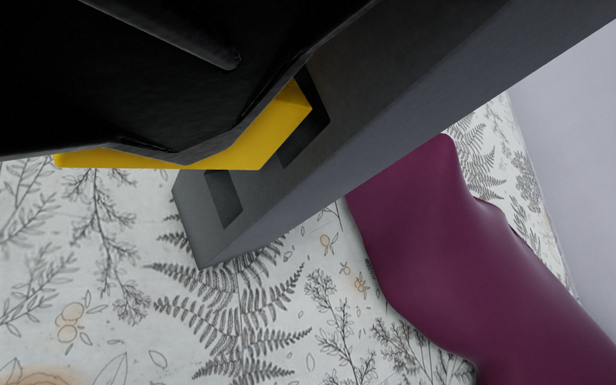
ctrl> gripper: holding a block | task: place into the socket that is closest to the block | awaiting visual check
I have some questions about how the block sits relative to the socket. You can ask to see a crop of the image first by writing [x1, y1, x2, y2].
[100, 0, 350, 250]
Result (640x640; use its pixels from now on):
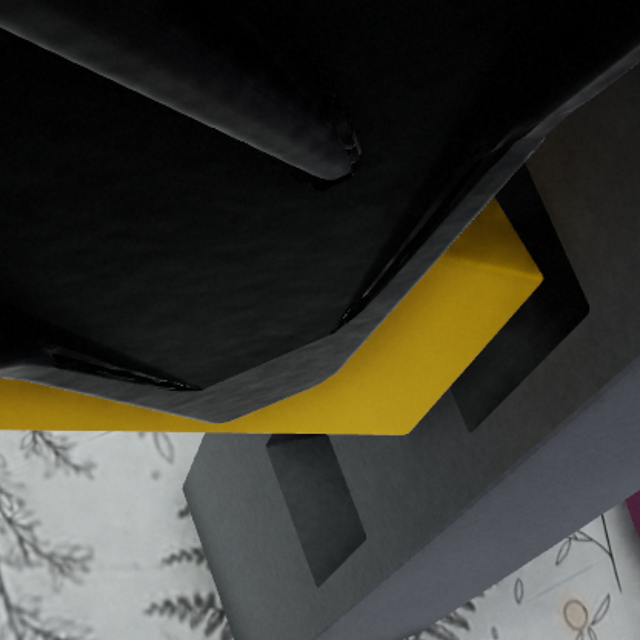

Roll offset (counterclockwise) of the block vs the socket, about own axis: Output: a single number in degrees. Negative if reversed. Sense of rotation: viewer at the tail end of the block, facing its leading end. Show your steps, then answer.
Across its leading end, its midline runs from (366, 351) to (493, 187)
Matched to the socket, that would run from (359, 333) to (503, 207)
So it's rolled about 11° counterclockwise
=> 11

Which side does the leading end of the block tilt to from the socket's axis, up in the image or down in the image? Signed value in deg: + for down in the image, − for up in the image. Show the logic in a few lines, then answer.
Leading end at (425, 275)
10 mm back along its center line: (352, 261)
If it were straight, that would be at (341, 284)
The difference has a component of 21.9 px up in the image
At about 10.18 px/mm, that's 21.9 / 10.18 = 2.2 mm
Its tail end leans asin(2.2 / 10) = 13° that way, so its leading end points down in the image
=> 13

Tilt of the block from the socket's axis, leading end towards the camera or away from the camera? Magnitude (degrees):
13° away

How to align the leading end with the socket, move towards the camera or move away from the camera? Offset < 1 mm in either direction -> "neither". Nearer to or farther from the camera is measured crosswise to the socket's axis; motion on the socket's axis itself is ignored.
neither
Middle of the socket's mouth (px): (474, 265)
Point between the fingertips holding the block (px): (319, 191)
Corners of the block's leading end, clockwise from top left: (442, 104), (550, 279), (410, 437), (326, 271)
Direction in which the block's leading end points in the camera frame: [0.65, -0.04, 0.76]
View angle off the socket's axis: 57°
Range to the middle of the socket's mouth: 10.7 cm
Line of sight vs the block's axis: 48°
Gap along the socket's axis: 6.2 mm
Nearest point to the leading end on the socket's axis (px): (426, 270)
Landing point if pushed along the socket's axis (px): (473, 269)
